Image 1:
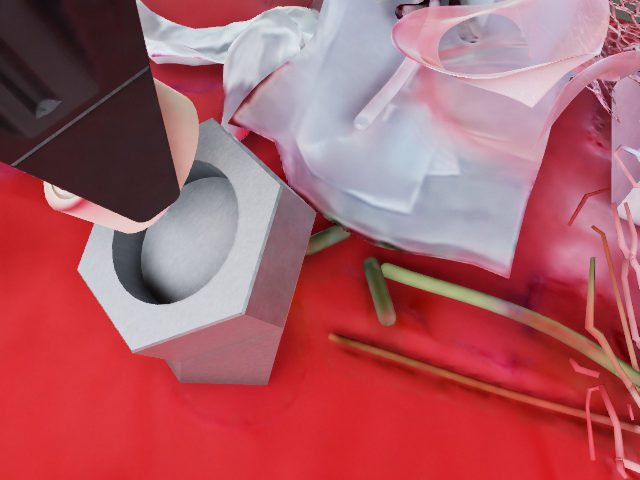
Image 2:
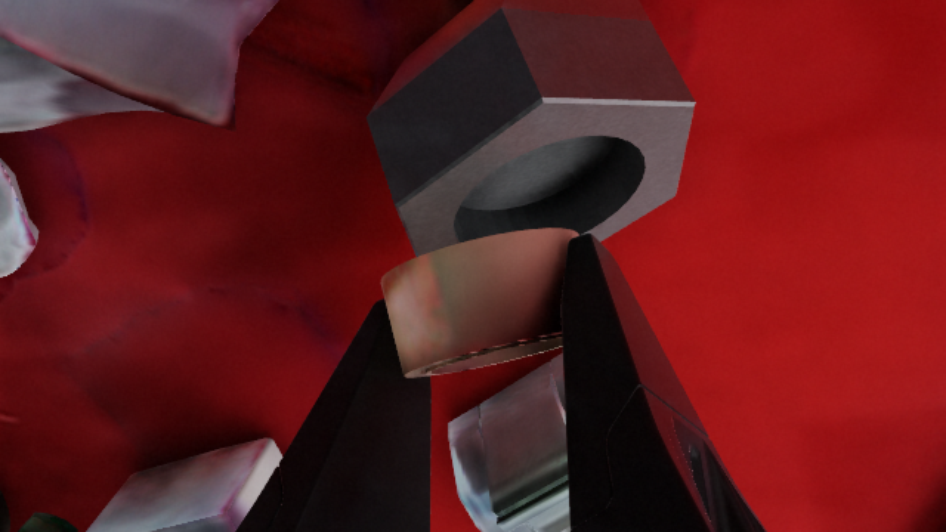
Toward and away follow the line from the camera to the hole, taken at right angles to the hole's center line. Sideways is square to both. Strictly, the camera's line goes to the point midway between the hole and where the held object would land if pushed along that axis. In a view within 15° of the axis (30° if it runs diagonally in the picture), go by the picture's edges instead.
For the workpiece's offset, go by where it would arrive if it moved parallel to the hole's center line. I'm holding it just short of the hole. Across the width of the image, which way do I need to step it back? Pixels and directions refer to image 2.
To the right.
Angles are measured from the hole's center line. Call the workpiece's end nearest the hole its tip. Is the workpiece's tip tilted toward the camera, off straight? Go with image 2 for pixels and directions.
Yes.
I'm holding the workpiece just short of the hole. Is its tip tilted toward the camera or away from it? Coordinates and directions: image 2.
Toward the camera.
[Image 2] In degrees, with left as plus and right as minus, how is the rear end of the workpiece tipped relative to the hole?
+6°
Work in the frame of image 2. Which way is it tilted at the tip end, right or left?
right
